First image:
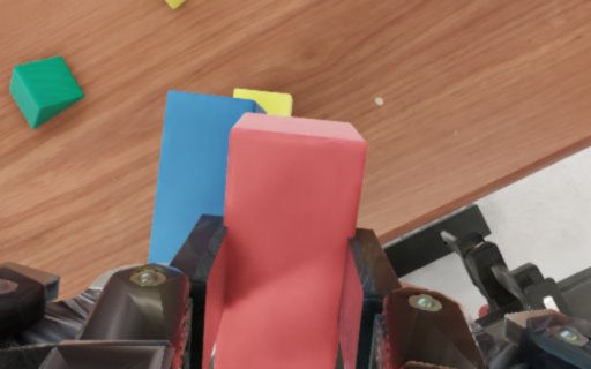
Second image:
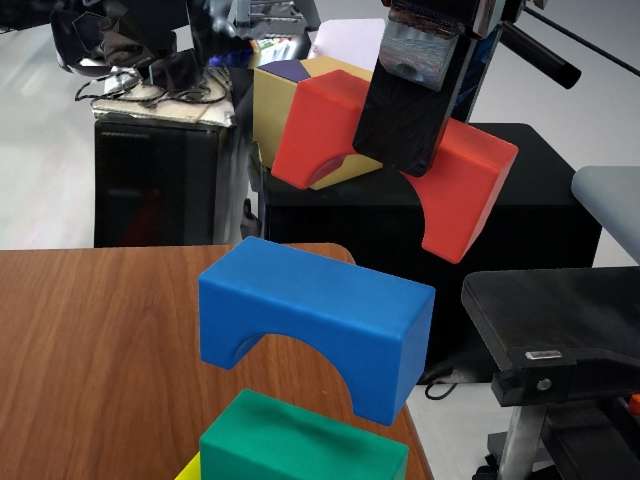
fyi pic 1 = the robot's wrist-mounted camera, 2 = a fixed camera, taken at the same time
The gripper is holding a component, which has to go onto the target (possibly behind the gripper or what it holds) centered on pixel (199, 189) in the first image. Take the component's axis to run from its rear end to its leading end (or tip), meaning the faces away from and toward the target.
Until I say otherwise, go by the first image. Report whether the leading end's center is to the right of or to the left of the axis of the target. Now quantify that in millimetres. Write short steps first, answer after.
Leading end at (287, 221), target at (199, 189)
Gap along the axis ≈ 12.3 mm
Pushed straight on, it lands at (290, 217)
Its miss has a component of 90.7 px right
Scale that way ≈ 3.16 px/mm
Offset = 90.7 / 3.16 = 28.7 mm
Final answer: Right, 28.7 mm
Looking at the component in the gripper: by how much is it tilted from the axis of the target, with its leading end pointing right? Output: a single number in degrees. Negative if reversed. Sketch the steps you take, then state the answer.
Leading end at (287, 221)
20 mm back along its center line: (286, 249)
If it were straight, that would be at (280, 230)
The difference has a component of 6.1 px right
At about 4.09 px/mm, that's 6.1 / 4.09 = 1.5 mm
Its rear end leans asin(1.5 / 20) = 4° that way, so its leading end points left
Final answer: -4
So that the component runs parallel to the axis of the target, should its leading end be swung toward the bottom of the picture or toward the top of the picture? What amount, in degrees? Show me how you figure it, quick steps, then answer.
Leading end at (287, 221)
20 mm back along its center line: (286, 249)
If it were straight, that would be at (280, 230)
The difference has a component of 19.3 px toward the bottom of the picture
At about 4.08 px/mm, that's 19.3 / 4.08 = 4.7 mm
Its rear end leans asin(4.7 / 20) = 14° that way, so its leading end points toward the top of the picture
Final answer: Down, 14°
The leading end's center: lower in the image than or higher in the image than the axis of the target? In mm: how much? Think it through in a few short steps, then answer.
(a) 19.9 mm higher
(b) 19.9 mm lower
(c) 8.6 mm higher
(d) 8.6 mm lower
Leading end at (287, 221), target at (199, 189)
Gap along the axis ≈ 12.3 mm
Pushed straight on, it lands at (290, 217)
Its miss has a component of 27.3 px toward the bottom of the picture
Scale that way ≈ 3.18 px/mm
Offset = 27.3 / 3.18 = 8.6 mm
Final answer: d
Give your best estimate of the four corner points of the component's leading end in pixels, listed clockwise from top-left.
(243, 111), (352, 122), (325, 318), (228, 310)
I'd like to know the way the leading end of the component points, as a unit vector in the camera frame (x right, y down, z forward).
[-0.01, -0.27, 0.96]
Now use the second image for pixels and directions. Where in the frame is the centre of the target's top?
(317, 280)
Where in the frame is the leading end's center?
(377, 204)
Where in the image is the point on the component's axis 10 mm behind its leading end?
(388, 175)
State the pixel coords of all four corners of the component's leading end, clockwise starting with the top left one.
(268, 175), (310, 152), (480, 233), (456, 267)
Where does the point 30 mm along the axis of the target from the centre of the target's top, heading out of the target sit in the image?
(322, 180)
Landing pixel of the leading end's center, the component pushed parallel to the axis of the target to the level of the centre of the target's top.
(373, 241)
